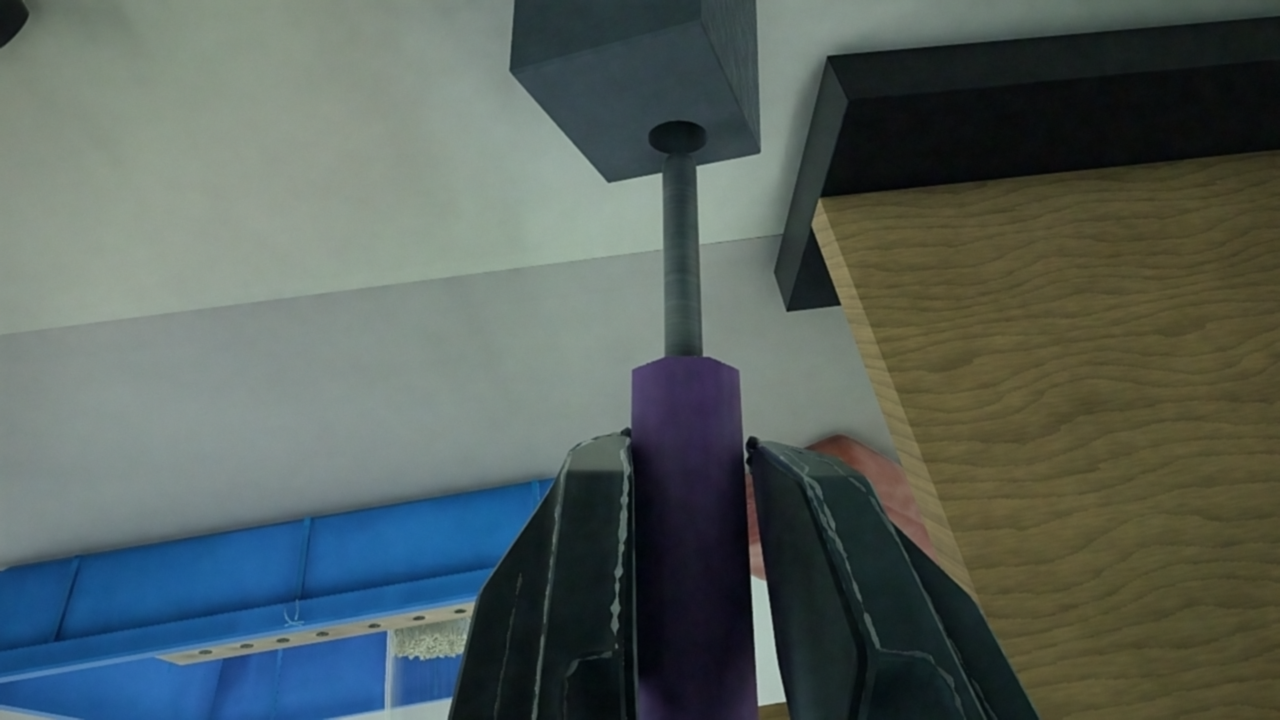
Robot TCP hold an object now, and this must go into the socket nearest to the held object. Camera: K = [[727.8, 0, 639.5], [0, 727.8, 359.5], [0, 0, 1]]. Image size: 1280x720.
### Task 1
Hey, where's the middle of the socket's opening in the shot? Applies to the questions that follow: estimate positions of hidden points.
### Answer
(678, 138)

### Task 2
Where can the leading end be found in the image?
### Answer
(679, 155)

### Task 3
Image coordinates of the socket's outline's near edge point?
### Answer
(678, 120)

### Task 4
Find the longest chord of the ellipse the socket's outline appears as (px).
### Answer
60

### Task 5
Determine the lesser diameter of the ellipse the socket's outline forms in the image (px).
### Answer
34

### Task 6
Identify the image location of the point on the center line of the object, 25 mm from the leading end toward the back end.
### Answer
(681, 279)

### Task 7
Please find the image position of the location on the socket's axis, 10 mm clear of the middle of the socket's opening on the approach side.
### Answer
(677, 189)

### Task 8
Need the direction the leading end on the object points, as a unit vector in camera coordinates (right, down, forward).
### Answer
[0.00, -0.92, 0.40]

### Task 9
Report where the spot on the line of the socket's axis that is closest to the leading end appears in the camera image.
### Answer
(678, 154)

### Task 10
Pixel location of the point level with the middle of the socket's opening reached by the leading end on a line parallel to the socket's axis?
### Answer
(679, 139)

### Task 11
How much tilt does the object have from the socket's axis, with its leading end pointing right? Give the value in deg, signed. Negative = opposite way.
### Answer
-1

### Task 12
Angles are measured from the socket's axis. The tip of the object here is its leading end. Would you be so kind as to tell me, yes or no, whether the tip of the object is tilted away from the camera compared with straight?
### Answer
Yes

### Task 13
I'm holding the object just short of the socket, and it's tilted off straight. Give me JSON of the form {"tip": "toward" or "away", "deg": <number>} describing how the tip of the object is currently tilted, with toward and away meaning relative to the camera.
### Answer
{"tip": "away", "deg": 8}

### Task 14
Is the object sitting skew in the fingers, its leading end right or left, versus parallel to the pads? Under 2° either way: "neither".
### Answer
neither

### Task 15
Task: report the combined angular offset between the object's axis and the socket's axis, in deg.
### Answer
8
